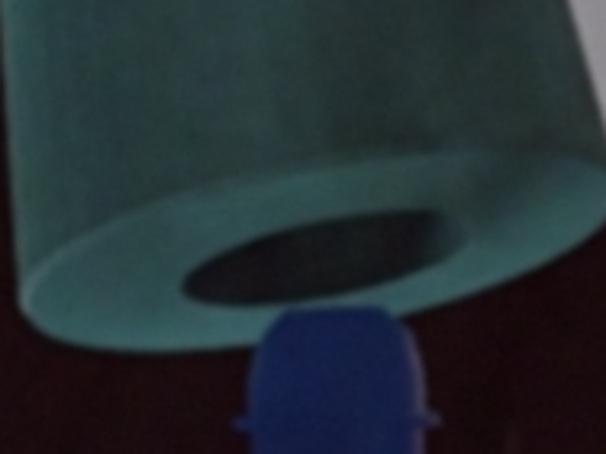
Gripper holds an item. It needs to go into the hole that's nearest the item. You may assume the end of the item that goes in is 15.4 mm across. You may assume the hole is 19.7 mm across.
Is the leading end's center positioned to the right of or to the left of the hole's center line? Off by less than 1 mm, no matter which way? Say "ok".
ok

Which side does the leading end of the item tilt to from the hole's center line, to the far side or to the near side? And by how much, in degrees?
10 deg to the near side

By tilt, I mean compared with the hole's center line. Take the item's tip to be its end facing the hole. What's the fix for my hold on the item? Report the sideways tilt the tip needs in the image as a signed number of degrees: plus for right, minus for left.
-10°

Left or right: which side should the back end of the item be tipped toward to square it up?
Right
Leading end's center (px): x=334, y=308
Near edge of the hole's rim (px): x=322, y=219
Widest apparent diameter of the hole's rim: 301 px
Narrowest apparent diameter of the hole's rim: 79 px
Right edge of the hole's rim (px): x=476, y=231
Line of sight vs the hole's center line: 76 deg
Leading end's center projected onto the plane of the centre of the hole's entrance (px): x=326, y=261
